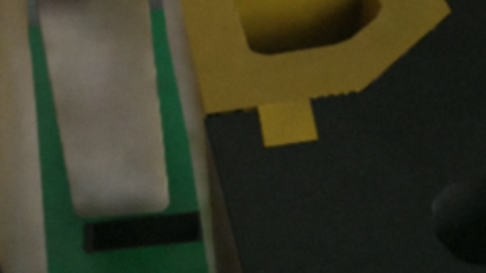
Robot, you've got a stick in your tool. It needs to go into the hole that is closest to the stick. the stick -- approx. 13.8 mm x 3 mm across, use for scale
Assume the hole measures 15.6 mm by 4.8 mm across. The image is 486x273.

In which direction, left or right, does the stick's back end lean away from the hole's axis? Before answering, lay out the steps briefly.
Leading end at [121, 208]
30 mm back along its center line: [101, 65]
If it were straight, that would be at [83, 65]
The difference has a component of 17.6 px right
At about 7.66 px/mm, that's 17.6 / 7.66 = 2.3 mm
Its back end leans asin(2.3 / 30) = 4° that way, so its leading end points left
=> Right
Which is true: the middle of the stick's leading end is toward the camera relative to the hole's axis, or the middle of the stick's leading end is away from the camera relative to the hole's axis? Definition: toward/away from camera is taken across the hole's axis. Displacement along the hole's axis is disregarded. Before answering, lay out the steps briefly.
Leading end at [121, 208], hole at [144, 231]
Gap along the axis ≈ 3.6 mm
Pushed straight in, it lands at [125, 223]
Its miss has a component of 12.9 px away from the camera
Scale that way ≈ 5.44 px/mm
Offset = 12.9 / 5.44 = 2.4 mm
=> Away
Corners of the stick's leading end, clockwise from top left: [75, 204], [168, 196], [169, 212], [75, 220]
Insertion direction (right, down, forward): [0.21, 0.73, 0.65]
